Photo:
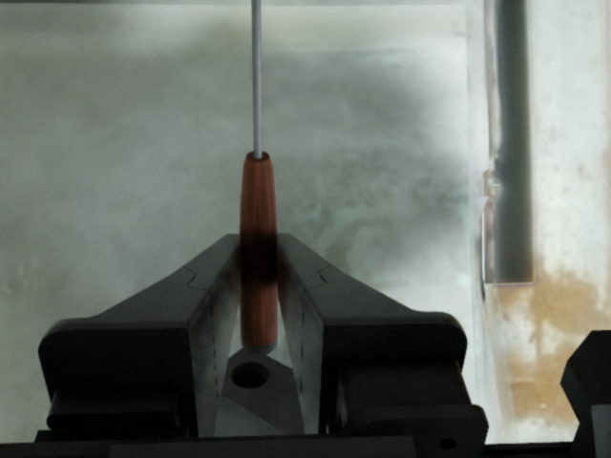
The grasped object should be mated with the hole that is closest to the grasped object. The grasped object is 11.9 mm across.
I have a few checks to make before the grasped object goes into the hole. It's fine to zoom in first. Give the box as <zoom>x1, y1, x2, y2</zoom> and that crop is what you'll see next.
<zoom>100, 180, 340, 420</zoom>
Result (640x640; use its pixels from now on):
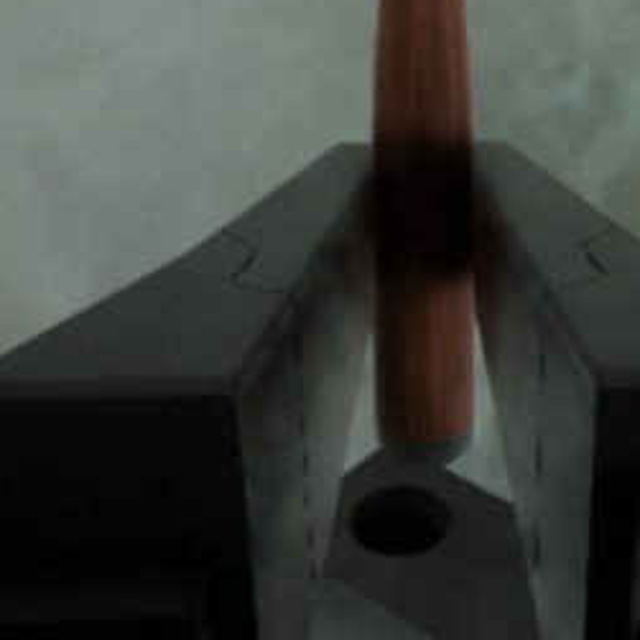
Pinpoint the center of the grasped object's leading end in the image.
(425, 440)
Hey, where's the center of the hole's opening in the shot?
(400, 520)
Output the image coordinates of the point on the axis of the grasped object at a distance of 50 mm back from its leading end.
(422, 102)
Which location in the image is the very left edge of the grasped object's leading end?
(378, 442)
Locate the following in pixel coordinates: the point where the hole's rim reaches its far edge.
(400, 485)
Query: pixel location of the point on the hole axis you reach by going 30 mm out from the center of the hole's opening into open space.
(396, 322)
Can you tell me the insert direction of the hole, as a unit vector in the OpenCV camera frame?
[-0.02, 0.87, 0.50]
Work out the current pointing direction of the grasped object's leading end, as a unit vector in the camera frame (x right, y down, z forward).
[-0.03, 0.80, 0.59]
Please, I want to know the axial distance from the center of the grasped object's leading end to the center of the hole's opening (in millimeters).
12.4 mm
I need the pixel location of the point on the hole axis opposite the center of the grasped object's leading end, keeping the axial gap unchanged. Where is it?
(398, 441)
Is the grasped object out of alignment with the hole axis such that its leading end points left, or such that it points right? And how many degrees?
0°
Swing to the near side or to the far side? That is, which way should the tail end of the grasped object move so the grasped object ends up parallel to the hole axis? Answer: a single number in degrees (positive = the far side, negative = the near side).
7
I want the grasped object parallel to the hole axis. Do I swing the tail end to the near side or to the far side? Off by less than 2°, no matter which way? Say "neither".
far side
